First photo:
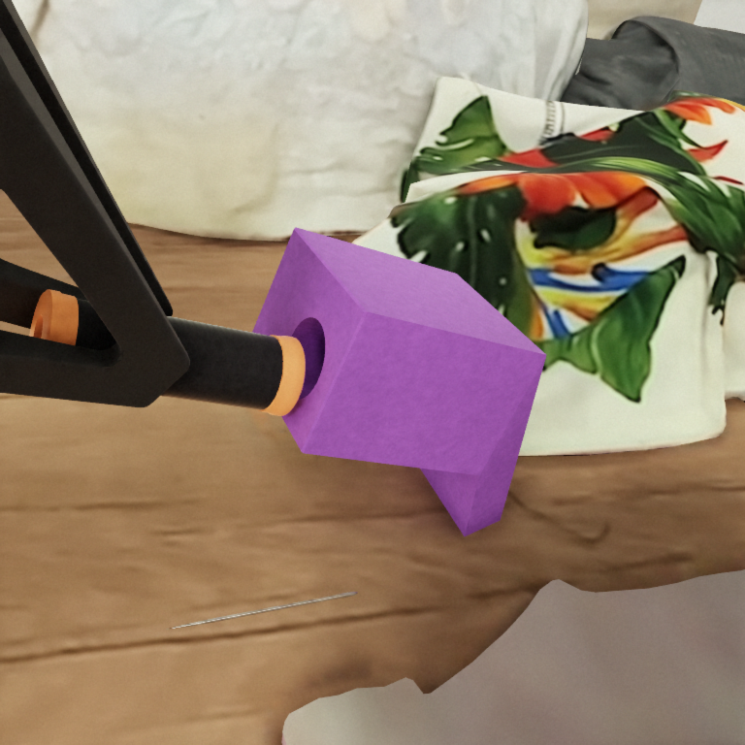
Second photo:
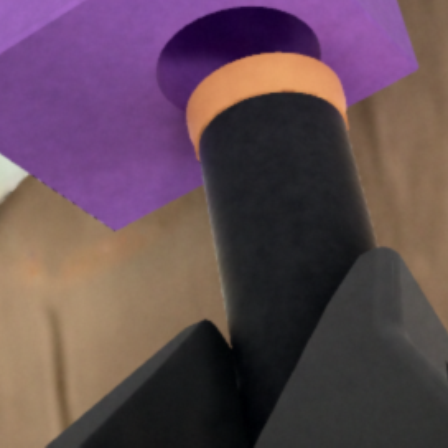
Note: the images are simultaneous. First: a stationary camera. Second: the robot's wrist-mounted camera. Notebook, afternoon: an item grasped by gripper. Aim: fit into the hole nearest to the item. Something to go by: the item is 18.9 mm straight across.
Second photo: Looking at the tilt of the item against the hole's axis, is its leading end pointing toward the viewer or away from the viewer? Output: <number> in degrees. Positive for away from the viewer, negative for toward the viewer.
-1

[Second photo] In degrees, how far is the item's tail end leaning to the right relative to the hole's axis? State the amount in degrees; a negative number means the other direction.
0

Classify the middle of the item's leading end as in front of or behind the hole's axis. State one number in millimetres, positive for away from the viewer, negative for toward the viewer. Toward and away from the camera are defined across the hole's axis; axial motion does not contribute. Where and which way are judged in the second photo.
5.6

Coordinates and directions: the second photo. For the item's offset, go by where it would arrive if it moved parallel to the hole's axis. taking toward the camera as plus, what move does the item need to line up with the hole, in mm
+5.6 mm
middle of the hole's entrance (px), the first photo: [303, 358]
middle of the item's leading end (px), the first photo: [287, 376]
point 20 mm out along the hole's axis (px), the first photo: [225, 342]
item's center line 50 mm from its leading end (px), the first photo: [72, 340]
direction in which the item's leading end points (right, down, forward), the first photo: [0.84, 0.15, 0.53]
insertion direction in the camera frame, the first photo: [0.83, 0.16, 0.53]
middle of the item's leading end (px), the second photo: [263, 103]
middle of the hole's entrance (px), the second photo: [238, 65]
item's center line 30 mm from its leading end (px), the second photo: [311, 322]
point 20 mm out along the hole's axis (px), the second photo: [266, 202]
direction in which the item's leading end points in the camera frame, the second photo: [-0.12, -0.73, 0.67]
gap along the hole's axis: 1.8 mm
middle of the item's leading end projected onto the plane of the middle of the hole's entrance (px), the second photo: [261, 92]
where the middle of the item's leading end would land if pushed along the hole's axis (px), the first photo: [294, 377]
